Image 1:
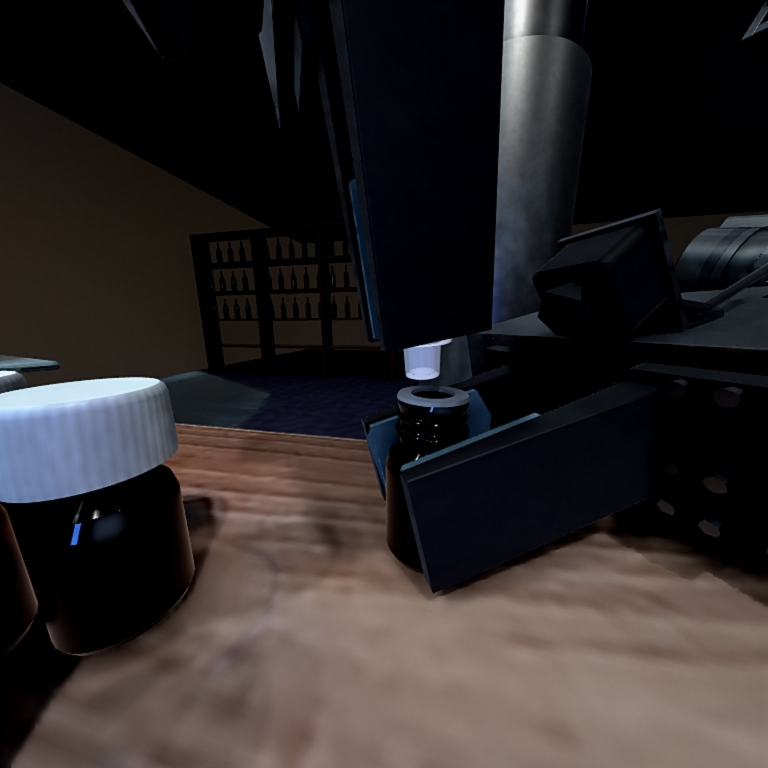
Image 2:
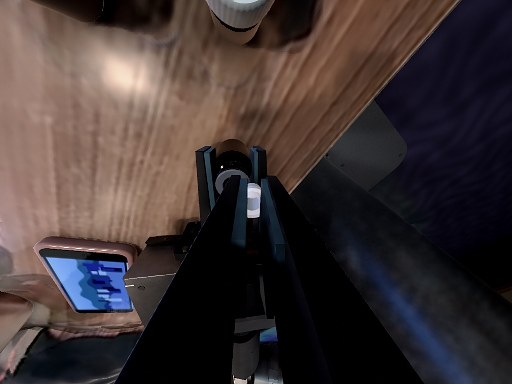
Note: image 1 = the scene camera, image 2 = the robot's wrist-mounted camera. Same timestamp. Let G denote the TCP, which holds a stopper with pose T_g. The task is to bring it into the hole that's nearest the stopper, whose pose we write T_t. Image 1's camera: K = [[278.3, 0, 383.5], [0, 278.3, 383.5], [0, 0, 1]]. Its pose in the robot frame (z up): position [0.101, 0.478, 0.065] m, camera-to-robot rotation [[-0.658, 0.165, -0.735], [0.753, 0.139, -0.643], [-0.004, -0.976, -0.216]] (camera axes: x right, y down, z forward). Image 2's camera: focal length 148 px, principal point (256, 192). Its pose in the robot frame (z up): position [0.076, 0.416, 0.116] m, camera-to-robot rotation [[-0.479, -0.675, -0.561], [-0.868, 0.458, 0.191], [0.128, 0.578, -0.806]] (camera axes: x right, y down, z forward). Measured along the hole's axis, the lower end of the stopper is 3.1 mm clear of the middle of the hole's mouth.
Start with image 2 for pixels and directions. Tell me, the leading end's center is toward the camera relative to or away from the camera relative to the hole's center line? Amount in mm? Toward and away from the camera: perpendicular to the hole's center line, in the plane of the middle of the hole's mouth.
away, 2.3 mm
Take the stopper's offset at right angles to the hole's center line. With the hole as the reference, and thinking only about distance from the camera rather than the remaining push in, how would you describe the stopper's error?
Further from the camera than the target
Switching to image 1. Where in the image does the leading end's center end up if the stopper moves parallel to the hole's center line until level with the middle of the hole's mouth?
(422, 384)
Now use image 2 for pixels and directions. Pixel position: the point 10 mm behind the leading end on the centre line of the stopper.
(252, 201)
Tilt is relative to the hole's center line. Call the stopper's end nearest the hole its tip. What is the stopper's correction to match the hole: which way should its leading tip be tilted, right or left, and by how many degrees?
Left, 5 degrees
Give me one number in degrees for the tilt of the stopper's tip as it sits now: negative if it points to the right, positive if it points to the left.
-5°
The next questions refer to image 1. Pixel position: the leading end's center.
(422, 374)
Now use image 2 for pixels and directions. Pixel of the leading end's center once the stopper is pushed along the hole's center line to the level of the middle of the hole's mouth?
(251, 187)
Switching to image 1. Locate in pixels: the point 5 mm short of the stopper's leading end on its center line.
(422, 358)
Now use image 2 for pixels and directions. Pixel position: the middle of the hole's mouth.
(233, 186)
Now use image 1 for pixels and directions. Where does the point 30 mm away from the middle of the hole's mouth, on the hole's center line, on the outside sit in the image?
(437, 273)
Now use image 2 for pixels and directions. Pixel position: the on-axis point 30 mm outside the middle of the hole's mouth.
(233, 228)
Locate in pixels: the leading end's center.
(251, 191)
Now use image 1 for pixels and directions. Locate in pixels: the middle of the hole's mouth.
(432, 393)
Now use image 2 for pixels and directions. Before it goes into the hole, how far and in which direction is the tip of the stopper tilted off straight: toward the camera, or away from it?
6° away from the camera
